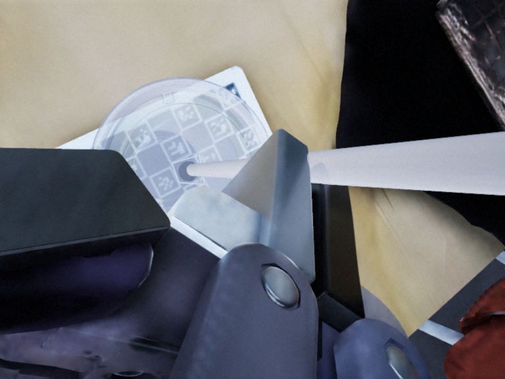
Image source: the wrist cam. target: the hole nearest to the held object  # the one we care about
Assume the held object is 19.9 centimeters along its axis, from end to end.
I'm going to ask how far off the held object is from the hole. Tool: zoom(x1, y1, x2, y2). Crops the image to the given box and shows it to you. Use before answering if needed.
zoom(140, 140, 240, 240)
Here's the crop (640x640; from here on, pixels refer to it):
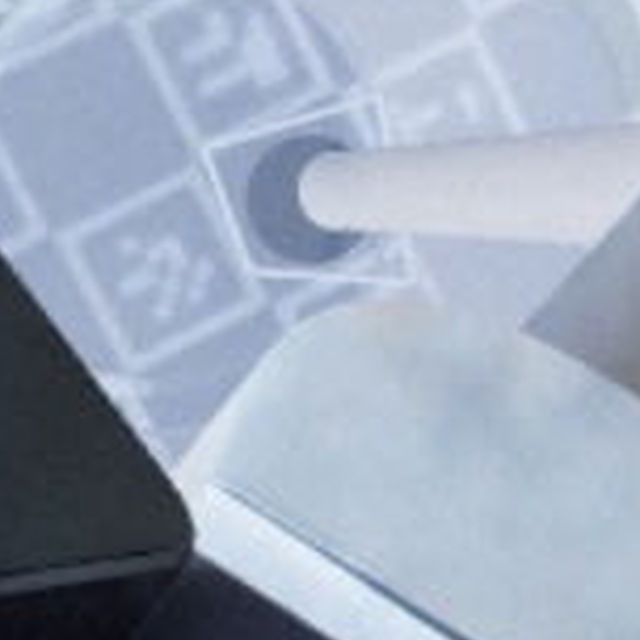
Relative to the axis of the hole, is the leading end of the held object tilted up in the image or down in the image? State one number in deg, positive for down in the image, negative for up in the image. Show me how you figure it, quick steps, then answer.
Leading end at (337, 190)
50 mm back along its center line: (463, 188)
If it were straight, that would be at (469, 192)
The difference has a component of 4.8 px up in the image
At about 16.5 px/mm, that's 4.8 / 16.5 = 0.3 mm
Its tail end leans asin(0.3 / 50) = 0° that way
Answer: 0
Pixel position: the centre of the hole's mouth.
(330, 195)
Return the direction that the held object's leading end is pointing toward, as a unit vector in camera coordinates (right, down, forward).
[-0.28, -0.04, 0.96]
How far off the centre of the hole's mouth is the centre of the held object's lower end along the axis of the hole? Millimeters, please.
Hard to tell from nearly end-on: probably 17 to 42 mm. A look from the side would settle it.
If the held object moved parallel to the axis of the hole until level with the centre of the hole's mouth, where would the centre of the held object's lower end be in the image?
(298, 190)
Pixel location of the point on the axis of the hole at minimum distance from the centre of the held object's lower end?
(372, 197)
